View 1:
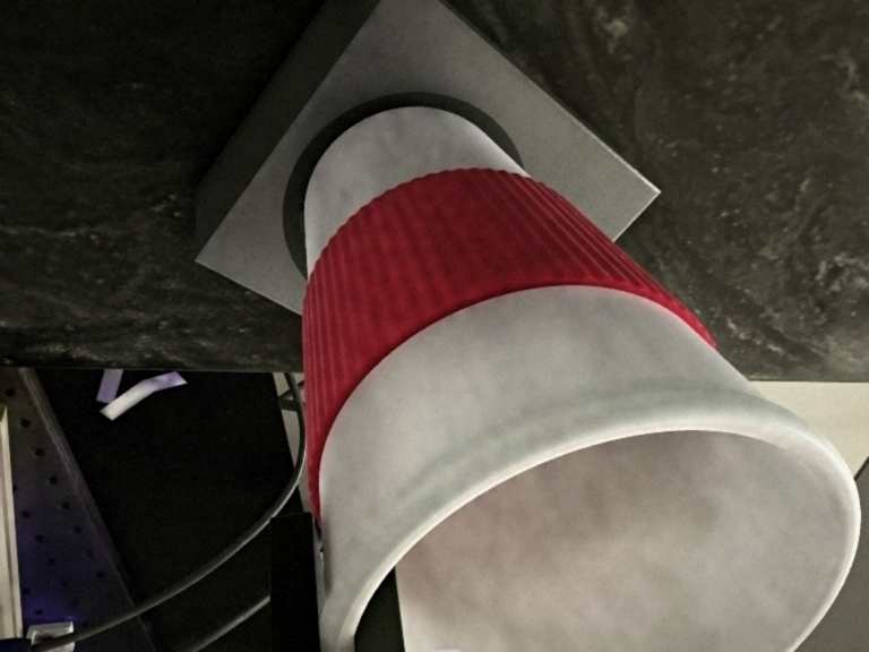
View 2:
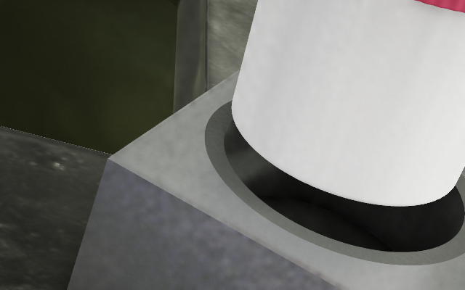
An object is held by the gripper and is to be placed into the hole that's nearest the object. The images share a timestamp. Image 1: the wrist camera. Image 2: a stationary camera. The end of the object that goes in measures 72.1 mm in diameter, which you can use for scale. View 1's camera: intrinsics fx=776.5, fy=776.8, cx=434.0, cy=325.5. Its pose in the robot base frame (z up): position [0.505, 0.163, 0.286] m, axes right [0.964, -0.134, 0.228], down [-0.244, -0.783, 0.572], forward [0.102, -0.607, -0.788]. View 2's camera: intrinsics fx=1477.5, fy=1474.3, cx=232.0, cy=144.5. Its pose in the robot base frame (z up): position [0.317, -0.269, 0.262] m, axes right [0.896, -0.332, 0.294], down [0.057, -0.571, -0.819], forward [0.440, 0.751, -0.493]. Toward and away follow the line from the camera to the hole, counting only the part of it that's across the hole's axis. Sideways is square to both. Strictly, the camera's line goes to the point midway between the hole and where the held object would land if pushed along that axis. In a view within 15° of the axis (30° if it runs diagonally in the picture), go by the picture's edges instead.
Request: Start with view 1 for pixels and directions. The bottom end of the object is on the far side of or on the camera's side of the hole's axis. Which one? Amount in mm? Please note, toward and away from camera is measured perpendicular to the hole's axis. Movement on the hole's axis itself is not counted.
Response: camera's side, 6 mm

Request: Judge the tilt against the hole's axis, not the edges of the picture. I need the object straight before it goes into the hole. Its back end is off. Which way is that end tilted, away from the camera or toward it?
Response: Toward the camera.

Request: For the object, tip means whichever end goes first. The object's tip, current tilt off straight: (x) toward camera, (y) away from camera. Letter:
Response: y
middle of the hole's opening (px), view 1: [408, 214]
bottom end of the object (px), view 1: [409, 208]
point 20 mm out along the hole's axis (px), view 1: [421, 243]
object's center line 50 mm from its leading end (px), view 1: [444, 285]
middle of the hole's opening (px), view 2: [345, 172]
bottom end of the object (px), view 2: [343, 141]
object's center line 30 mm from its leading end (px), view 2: [377, 50]
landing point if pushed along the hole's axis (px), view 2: [335, 160]
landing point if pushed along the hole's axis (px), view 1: [405, 199]
